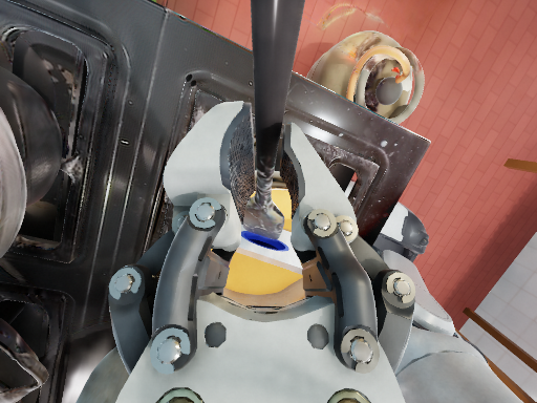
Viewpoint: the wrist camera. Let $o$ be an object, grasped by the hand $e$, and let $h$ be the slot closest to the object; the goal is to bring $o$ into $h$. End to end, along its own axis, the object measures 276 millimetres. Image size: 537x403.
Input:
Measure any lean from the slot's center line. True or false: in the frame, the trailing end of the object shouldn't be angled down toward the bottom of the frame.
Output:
False
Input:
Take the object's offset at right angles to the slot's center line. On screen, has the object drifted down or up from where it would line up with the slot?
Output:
Up
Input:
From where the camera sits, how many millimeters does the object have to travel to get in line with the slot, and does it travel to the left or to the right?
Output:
4.2 mm, to the right
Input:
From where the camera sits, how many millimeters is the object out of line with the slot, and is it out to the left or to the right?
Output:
4.2 mm, to the left
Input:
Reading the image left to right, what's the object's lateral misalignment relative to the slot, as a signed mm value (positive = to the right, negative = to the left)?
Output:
-4.2 mm
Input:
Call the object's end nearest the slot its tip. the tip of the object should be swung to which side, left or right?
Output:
left
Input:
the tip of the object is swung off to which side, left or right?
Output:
right
